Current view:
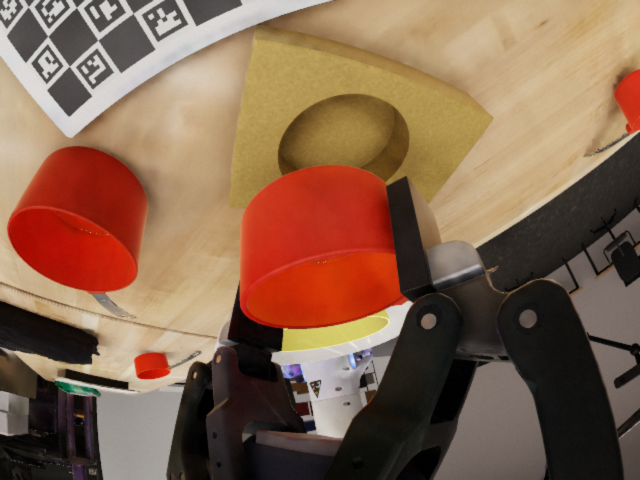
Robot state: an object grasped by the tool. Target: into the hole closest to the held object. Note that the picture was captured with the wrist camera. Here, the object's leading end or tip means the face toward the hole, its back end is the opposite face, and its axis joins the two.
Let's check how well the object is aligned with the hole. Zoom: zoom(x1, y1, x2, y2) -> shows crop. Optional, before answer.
zoom(110, 0, 450, 340)
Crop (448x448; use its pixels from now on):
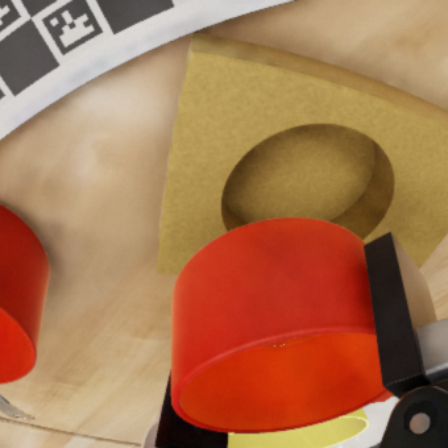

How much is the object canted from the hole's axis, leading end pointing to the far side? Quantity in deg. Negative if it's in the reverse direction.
0.0

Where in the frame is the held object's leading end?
(275, 291)

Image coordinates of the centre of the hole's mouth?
(311, 203)

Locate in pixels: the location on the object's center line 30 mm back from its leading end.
(295, 382)

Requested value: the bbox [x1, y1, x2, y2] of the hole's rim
[221, 123, 394, 263]

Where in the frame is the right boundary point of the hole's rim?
(395, 181)

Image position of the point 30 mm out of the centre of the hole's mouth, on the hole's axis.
(335, 265)

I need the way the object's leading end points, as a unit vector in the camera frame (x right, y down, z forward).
[-0.17, -0.82, 0.55]

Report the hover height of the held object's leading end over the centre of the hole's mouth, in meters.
0.0328 m

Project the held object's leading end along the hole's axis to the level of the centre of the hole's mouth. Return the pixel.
(259, 220)

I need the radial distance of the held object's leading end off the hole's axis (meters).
0.0194 m
